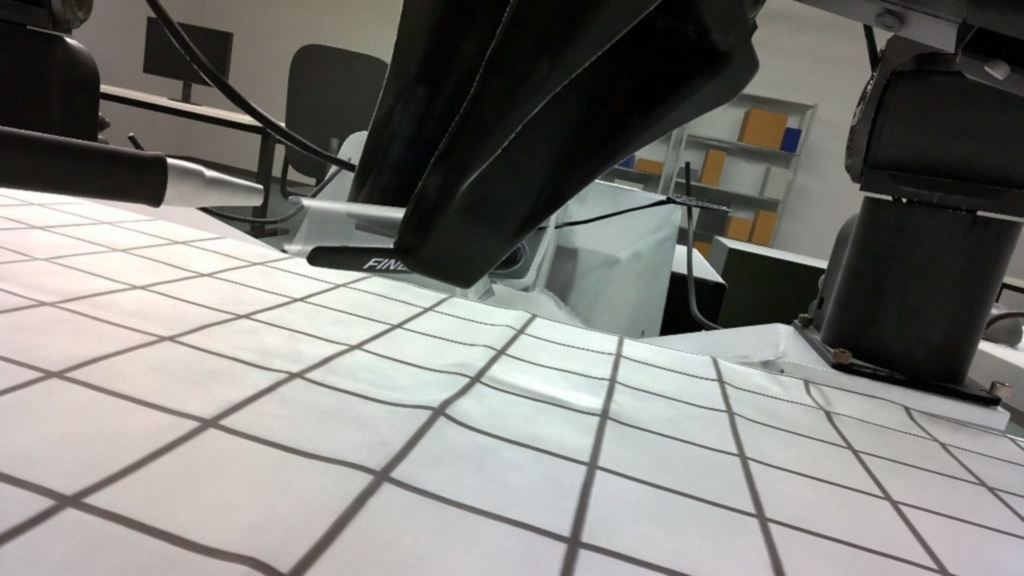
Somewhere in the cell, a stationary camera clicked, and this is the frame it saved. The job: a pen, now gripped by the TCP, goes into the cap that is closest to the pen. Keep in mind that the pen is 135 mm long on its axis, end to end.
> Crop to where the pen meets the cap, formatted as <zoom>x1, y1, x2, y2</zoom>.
<zoom>130, 50, 440, 360</zoom>
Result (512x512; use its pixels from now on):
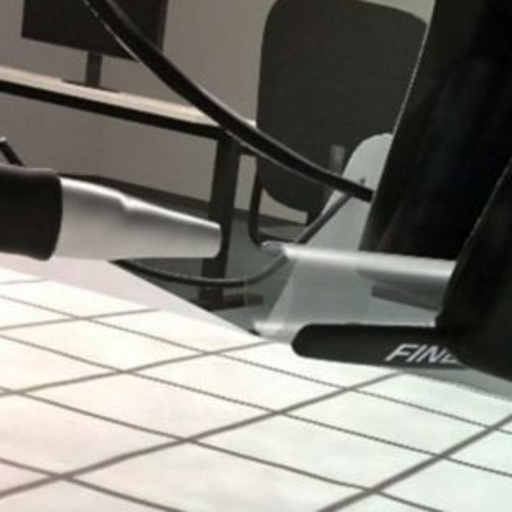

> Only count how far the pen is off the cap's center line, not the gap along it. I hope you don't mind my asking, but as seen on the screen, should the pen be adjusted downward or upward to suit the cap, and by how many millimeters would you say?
Downward, 4.6 mm

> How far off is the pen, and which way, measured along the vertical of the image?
4.6 mm toward the top

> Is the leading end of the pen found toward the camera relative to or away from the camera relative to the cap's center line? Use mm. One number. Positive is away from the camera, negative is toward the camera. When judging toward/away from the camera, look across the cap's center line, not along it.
6.6

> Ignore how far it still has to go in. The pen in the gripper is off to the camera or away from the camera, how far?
Away from the camera, 6.6 mm.

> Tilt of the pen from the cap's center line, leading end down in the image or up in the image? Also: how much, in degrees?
Down, 3°

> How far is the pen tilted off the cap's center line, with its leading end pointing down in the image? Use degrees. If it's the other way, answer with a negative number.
3

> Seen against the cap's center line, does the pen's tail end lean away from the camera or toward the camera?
Away

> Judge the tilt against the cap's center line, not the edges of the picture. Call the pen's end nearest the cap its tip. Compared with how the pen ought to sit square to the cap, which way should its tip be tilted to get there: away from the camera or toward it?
Away from the camera
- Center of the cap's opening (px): (268, 289)
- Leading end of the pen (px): (217, 240)
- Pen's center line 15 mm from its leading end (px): (55, 216)
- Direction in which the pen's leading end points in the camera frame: [0.77, 0.05, 0.64]
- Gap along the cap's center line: 2.2 mm
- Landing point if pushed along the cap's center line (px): (237, 242)
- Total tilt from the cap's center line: 10°
